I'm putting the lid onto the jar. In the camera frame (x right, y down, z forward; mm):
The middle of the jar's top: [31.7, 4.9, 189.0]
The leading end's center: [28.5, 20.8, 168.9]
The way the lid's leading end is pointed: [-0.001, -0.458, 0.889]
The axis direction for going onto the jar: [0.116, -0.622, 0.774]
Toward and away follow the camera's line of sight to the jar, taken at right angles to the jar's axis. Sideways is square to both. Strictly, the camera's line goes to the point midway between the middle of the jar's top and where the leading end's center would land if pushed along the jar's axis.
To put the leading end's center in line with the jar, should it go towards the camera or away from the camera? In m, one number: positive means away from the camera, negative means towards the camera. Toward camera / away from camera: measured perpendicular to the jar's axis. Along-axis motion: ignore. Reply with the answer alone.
0.000
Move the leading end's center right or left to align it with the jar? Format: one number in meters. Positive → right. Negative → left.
0.000
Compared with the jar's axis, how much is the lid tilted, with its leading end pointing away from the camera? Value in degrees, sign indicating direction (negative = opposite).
11
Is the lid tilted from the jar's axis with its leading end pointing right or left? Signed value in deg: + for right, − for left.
-8
